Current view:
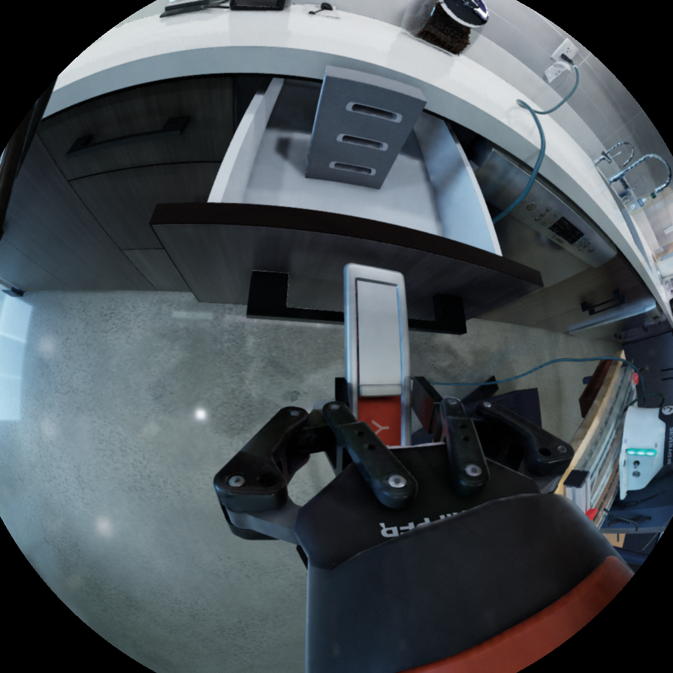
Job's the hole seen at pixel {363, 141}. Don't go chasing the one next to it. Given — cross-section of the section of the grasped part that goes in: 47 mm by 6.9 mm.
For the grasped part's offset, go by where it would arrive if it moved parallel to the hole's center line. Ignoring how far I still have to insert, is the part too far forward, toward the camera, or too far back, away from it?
It's too far forward.
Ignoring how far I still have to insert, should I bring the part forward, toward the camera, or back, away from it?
I should bring it back.
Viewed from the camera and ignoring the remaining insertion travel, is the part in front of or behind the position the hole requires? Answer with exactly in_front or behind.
in_front
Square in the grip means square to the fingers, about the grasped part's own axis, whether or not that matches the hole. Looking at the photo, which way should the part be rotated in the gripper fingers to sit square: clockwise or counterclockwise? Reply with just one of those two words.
counterclockwise
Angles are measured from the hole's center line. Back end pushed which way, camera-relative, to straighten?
Toward the camera.
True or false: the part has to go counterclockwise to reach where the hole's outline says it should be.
True.
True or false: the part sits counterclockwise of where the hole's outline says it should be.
False.
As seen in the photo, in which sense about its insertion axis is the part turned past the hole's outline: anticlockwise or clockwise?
clockwise
